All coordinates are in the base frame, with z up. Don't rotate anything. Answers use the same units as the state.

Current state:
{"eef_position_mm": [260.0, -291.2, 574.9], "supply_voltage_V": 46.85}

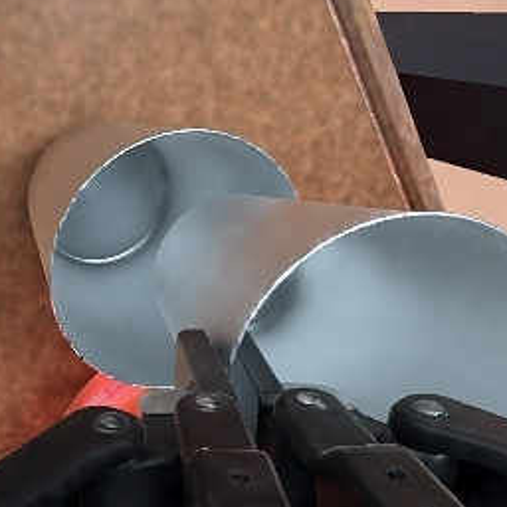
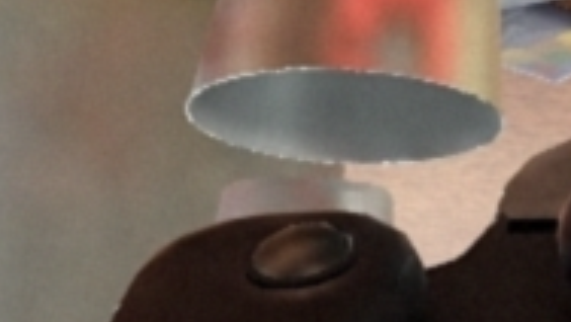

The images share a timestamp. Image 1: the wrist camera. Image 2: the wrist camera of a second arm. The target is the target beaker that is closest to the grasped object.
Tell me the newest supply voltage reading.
46.85 V
